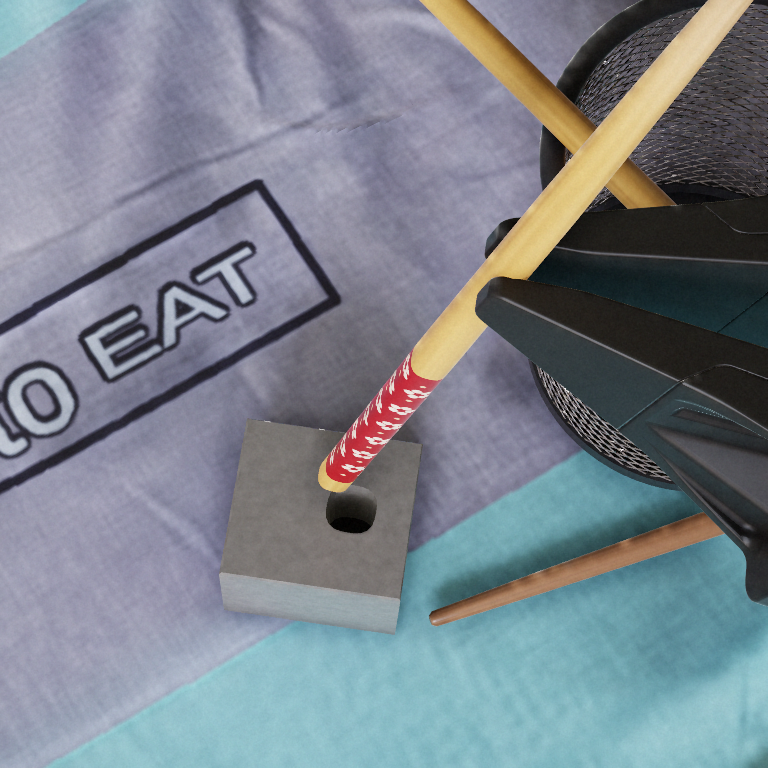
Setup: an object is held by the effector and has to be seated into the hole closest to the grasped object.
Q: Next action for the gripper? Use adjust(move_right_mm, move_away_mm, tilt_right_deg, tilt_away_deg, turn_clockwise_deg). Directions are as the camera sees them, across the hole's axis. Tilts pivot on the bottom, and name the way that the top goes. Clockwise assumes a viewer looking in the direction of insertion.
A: adjust(4.5, -4.6, -12, 2, 0)

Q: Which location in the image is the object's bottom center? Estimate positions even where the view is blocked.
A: (333, 477)

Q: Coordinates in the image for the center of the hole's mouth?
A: (351, 508)

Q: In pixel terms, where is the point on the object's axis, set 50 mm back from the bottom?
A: (387, 413)

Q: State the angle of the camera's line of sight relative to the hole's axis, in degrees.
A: 18°

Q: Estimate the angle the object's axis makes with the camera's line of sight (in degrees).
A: 20°

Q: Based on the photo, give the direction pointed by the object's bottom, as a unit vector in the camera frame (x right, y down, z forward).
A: [-0.24, 0.31, 0.92]

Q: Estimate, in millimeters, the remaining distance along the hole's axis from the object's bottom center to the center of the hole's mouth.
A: 8.9 mm

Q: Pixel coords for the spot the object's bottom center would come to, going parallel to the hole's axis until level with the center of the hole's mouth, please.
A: (333, 489)
